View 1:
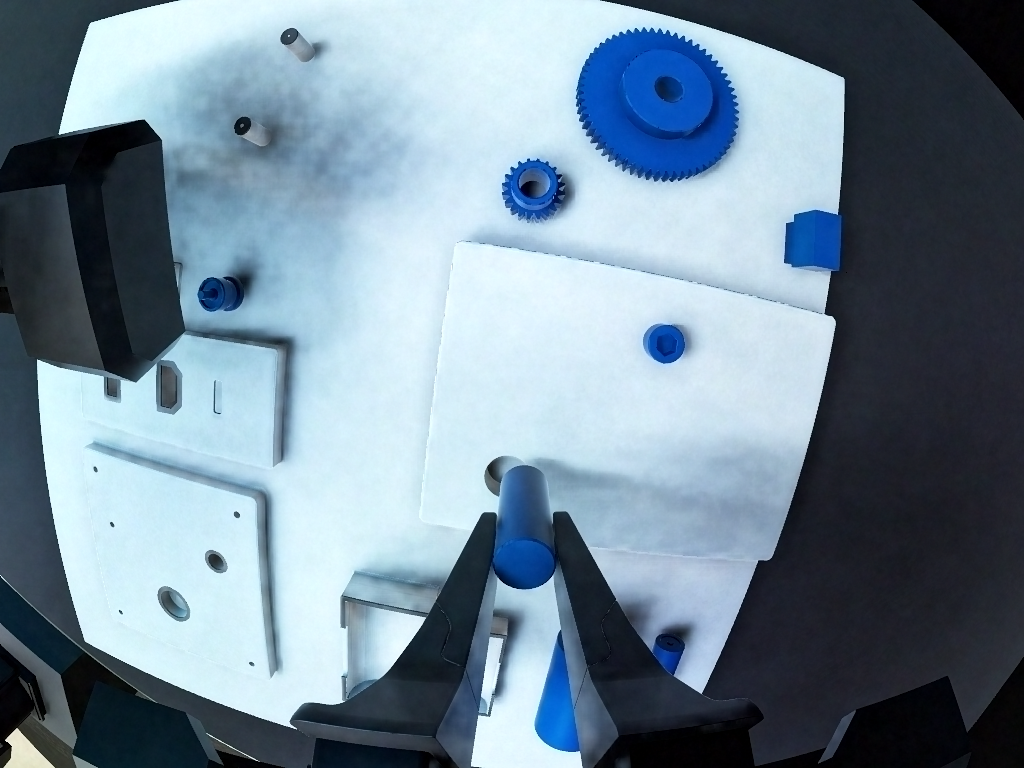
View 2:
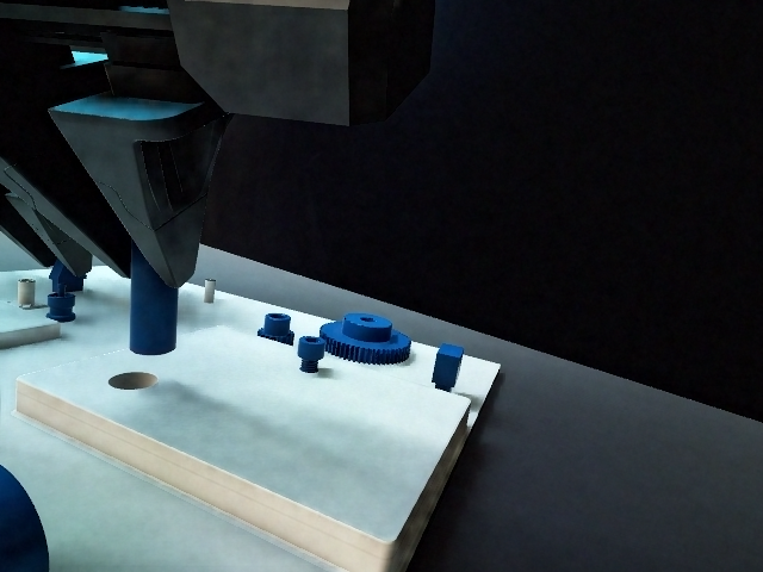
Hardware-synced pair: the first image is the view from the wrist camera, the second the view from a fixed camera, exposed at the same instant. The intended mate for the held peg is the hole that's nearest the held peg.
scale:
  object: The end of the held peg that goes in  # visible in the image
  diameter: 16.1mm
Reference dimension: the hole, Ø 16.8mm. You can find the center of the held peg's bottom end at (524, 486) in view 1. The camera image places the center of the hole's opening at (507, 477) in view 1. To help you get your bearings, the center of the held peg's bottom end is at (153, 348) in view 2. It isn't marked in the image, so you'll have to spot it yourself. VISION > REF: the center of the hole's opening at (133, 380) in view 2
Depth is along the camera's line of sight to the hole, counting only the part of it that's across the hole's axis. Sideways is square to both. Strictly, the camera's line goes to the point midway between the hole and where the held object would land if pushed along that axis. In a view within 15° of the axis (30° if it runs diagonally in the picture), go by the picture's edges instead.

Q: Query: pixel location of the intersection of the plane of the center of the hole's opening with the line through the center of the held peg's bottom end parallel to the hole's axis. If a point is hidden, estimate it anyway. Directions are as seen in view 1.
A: (523, 472)
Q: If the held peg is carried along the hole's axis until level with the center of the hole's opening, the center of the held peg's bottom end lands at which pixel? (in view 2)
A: (150, 381)
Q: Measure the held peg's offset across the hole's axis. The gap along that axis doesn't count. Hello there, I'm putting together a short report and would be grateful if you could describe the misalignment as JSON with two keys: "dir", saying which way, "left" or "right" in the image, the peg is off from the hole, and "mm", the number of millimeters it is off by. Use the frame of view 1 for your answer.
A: {"dir": "right", "mm": 6.0}
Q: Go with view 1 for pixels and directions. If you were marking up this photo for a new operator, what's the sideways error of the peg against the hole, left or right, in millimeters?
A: Right, 6.0 mm
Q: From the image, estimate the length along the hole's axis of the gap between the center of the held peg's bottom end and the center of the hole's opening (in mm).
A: 13.8
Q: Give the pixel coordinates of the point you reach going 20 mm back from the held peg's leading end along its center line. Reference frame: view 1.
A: (524, 513)
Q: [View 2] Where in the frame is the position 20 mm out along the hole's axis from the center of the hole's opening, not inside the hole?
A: (136, 331)
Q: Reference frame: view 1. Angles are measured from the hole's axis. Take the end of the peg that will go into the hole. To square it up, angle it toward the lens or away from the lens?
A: Away from the lens
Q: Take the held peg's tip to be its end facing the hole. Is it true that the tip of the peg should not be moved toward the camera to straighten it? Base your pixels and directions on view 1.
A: Yes
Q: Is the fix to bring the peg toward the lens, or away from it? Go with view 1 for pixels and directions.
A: Away from the lens, 2.1 mm.
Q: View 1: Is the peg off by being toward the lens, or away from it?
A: Toward the lens, 2.1 mm.
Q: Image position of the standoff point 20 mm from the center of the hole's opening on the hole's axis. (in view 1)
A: (506, 499)
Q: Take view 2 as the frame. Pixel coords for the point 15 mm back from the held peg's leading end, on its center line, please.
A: (154, 311)
